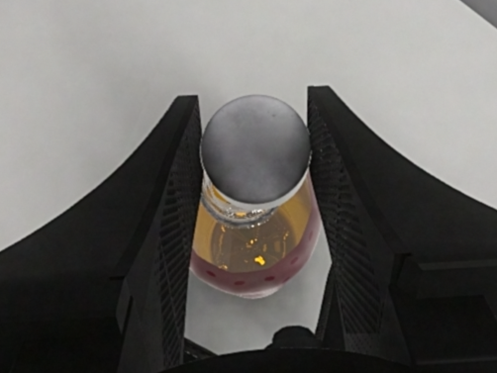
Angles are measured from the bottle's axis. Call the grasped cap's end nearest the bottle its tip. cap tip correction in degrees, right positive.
-2
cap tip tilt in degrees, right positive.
2
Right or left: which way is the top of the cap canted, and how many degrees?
Left, 2 degrees
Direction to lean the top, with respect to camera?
Away from the camera.
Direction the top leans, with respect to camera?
Toward the camera.
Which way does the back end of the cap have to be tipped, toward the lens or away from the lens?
Away from the lens
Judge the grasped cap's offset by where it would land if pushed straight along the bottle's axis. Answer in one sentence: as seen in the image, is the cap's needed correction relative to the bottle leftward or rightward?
Its needed correction is leftward.
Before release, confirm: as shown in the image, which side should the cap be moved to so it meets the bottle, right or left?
Left
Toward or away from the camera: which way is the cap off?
Away from the camera
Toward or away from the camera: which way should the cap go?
Toward the camera
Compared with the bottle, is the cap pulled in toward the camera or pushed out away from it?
Pushed out
